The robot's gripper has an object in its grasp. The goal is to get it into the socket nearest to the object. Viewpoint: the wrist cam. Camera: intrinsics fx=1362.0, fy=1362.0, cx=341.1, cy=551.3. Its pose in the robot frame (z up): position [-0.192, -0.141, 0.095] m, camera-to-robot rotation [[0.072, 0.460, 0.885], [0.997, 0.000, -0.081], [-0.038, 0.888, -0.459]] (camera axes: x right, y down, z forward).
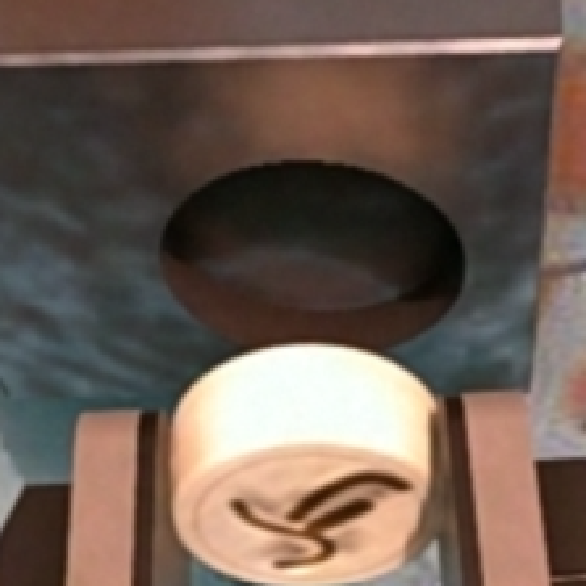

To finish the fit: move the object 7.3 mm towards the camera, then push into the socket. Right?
No. Swing the object's back end 4 deg left and 5 deg away from the camera, pivoting on its leading end. Then make that move, and push it straight in.
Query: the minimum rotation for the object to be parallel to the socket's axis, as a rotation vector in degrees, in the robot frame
[5, 4, 0]
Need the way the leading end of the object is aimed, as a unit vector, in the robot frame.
[0.07, -0.08, -0.99]
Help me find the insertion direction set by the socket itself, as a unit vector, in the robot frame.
[0.00, 0.00, -1.00]
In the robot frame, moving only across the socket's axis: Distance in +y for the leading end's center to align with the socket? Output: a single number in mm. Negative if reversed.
0.6
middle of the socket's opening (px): (312, 269)
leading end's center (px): (306, 428)
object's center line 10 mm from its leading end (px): (309, 520)
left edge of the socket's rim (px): (159, 259)
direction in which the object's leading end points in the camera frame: [-0.04, -0.85, 0.53]
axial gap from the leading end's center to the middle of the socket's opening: 12.4 mm
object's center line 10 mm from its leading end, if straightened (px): (301, 525)
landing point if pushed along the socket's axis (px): (313, 319)
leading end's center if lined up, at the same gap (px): (305, 383)
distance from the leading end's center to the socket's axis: 7.3 mm
